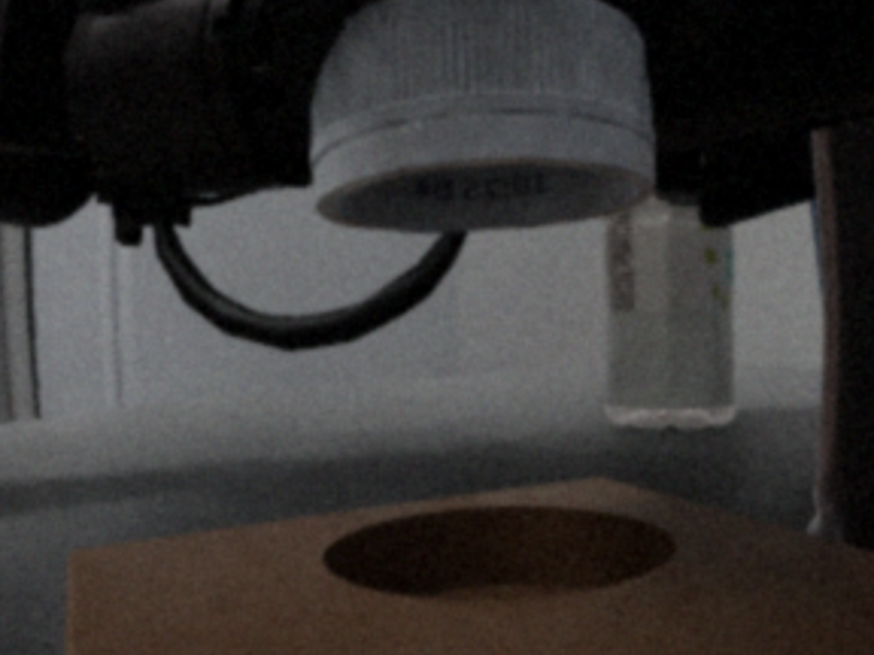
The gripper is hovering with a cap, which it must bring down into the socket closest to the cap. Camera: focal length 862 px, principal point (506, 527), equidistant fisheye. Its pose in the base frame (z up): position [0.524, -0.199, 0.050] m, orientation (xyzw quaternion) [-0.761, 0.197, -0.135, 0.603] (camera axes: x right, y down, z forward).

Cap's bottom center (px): (485, 202)
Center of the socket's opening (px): (499, 544)
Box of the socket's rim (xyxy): [323, 506, 674, 600]
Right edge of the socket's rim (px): (672, 537)
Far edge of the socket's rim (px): (497, 506)
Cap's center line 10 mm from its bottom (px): (479, 97)
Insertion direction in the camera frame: [0.03, 0.97, 0.24]
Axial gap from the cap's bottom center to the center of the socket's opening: 31.1 mm
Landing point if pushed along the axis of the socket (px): (497, 544)
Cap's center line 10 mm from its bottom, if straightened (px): (482, 95)
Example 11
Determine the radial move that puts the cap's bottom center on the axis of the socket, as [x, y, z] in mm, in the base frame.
[0.3, 0.2, 0.0]
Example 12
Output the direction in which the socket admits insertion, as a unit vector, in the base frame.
[0.00, 0.00, -1.00]
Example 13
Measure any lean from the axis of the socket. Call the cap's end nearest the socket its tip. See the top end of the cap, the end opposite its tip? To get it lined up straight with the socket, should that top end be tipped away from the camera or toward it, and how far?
Toward the camera, 4 degrees.
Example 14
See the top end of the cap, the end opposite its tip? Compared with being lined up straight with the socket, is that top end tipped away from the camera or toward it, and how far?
Away from the camera, 4 degrees.
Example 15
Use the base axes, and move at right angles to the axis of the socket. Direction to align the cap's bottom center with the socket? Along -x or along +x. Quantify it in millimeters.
0.3 mm +x
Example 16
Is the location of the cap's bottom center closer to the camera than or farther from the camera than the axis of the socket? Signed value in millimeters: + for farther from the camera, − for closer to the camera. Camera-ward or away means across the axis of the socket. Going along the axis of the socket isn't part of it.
-0.3
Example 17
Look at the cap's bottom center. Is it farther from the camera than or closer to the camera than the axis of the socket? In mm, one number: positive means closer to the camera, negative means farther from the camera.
0.3
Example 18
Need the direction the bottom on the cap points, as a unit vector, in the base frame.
[-0.01, -0.07, -1.00]
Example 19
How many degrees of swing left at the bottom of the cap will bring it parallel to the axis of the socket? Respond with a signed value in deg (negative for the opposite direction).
1
